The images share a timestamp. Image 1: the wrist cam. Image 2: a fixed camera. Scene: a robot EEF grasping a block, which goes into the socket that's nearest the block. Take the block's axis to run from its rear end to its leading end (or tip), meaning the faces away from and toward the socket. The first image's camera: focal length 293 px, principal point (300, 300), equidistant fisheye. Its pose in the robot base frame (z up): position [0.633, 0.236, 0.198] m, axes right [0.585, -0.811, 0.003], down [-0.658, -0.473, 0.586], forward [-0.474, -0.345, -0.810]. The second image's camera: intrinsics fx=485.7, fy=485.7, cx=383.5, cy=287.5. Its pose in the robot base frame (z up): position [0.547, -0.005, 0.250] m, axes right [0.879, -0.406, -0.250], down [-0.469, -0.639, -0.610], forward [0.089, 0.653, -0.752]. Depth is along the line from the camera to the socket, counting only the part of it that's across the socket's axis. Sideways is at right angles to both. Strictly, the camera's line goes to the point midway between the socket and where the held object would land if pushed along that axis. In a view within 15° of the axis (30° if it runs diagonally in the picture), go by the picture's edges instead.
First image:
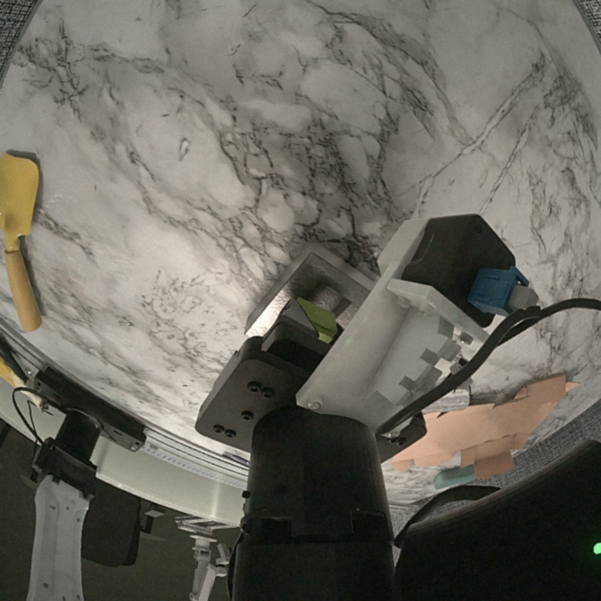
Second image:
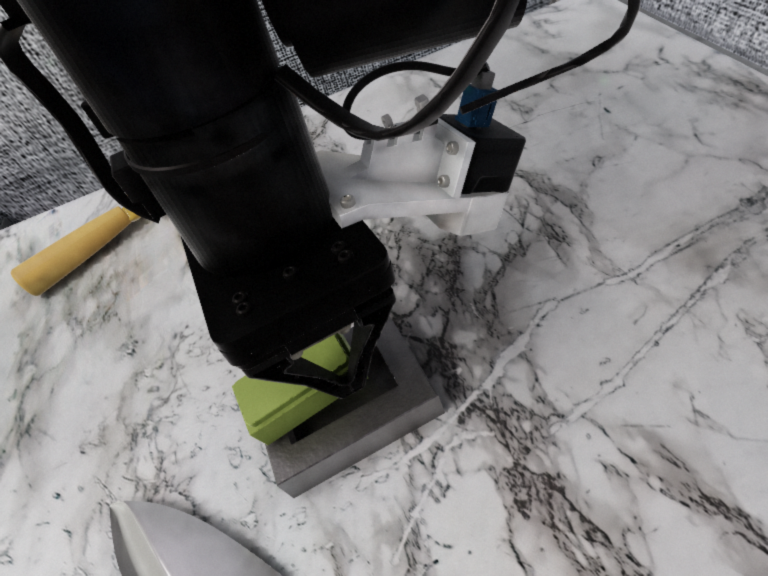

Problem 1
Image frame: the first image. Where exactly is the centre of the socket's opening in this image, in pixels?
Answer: (310, 319)
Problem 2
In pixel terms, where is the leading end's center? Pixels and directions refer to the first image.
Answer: (294, 330)
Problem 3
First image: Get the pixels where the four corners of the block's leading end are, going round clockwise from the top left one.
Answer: (298, 296), (335, 313), (290, 357), (257, 345)
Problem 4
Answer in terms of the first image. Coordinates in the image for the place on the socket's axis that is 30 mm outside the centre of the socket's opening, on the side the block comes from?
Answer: (311, 346)
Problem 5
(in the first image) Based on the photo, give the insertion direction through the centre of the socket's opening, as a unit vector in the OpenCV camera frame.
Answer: [0.00, -0.59, 0.81]
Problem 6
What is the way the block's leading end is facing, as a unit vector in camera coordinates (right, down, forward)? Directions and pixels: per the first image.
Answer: [-0.02, -0.67, 0.74]
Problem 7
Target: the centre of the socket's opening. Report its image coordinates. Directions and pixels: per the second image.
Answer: (335, 390)
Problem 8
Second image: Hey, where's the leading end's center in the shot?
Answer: (307, 388)
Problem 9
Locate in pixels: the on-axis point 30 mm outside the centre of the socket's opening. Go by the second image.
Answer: (315, 363)
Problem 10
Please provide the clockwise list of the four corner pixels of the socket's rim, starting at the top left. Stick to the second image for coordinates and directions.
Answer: (274, 395), (374, 341), (398, 385), (291, 445)
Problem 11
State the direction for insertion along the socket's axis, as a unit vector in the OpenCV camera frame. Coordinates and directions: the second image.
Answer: [0.25, 0.61, 0.75]
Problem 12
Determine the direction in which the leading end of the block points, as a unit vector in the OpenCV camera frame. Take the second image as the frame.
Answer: [0.28, 0.52, 0.81]
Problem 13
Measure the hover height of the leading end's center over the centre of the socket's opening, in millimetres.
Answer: 6
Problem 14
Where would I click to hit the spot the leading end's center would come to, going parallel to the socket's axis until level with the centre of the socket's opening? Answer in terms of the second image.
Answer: (311, 393)
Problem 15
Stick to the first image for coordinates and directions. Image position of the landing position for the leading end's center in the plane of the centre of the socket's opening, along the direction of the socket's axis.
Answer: (294, 325)
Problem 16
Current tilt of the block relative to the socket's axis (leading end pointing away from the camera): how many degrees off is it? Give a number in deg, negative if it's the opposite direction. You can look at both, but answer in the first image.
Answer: -6
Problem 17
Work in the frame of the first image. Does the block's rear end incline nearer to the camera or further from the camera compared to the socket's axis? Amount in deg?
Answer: 6° further
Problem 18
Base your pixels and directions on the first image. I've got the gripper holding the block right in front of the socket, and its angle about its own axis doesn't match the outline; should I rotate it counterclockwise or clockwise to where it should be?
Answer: Rotate it 3° clockwise.
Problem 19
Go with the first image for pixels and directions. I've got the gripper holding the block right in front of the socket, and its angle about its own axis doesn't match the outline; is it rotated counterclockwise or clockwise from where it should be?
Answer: It's rotated 3° counterclockwise from where it should be.
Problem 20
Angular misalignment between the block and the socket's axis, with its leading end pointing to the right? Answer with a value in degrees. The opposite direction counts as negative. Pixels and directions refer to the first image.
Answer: -1
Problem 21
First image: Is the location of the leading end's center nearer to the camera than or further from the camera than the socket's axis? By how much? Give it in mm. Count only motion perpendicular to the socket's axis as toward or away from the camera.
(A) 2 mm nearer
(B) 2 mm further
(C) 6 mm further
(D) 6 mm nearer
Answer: C
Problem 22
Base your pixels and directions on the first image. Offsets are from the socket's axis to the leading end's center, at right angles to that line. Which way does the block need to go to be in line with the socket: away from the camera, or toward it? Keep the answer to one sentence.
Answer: It needs to go toward the camera.
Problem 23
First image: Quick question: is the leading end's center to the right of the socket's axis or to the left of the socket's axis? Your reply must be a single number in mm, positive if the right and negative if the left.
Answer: -12
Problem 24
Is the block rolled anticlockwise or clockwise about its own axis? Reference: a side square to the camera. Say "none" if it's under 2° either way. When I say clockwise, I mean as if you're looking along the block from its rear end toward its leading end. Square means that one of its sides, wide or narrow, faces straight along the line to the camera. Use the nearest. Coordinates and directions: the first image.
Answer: clockwise
